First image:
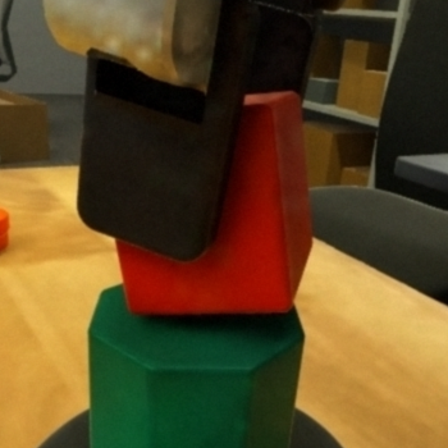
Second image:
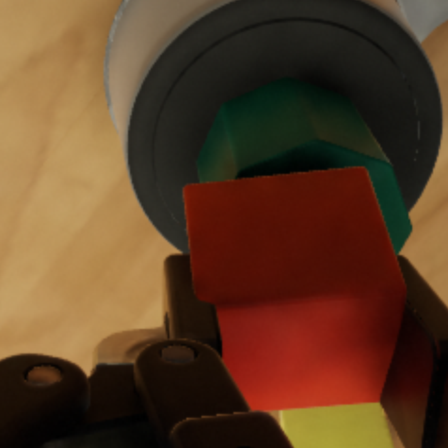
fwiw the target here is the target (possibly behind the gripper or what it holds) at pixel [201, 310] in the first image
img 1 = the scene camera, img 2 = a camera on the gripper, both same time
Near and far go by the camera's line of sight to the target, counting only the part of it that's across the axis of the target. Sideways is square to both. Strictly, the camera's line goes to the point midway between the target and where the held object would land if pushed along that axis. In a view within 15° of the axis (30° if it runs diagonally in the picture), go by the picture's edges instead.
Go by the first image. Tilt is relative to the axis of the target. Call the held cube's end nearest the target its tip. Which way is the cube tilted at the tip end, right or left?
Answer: Right

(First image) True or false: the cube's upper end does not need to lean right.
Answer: false

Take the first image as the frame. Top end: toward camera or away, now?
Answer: away

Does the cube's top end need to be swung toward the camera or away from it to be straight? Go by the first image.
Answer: The top end needs to be swung toward the camera.

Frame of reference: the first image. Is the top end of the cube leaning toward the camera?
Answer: No

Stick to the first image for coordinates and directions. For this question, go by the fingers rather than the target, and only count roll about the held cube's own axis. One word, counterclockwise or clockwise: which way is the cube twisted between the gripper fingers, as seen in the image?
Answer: counterclockwise

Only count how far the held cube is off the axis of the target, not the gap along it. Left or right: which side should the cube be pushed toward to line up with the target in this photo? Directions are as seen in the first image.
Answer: left

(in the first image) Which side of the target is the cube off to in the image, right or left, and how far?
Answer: Right, 5.3 mm

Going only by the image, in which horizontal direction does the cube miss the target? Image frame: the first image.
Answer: Rightward

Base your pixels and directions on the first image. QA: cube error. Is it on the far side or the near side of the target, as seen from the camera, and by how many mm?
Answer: Far side, 6.3 mm

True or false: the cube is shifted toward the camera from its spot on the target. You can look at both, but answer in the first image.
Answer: False

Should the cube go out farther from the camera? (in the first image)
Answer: No
